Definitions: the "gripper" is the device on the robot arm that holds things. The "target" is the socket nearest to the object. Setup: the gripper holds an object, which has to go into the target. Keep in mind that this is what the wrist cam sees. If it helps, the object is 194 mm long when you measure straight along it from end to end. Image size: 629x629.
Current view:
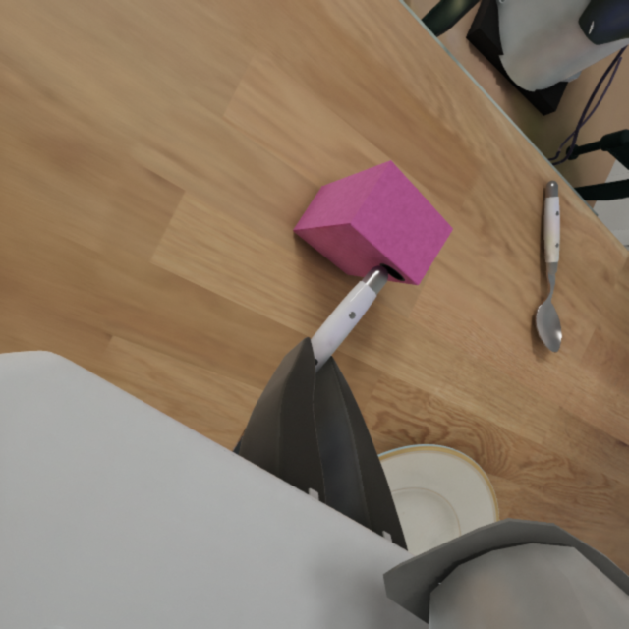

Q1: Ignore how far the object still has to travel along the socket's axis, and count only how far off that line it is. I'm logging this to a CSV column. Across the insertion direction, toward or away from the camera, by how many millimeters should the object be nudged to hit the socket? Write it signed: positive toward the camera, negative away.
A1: -4.3

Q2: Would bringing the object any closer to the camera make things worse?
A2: Yes

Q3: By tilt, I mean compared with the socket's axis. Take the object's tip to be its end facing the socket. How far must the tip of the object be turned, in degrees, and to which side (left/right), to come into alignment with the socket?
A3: 7 degrees, left

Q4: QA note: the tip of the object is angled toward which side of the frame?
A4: Right

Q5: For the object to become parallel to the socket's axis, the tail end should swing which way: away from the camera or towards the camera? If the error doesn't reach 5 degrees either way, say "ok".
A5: ok

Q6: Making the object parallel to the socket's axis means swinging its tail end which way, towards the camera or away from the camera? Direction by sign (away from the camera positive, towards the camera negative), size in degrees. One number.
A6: 2
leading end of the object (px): [384, 268]
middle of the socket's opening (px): [392, 272]
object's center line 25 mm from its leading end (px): [357, 301]
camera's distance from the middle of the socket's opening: 20.5 cm
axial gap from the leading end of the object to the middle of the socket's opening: 1.4 mm
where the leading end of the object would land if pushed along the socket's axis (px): [386, 266]
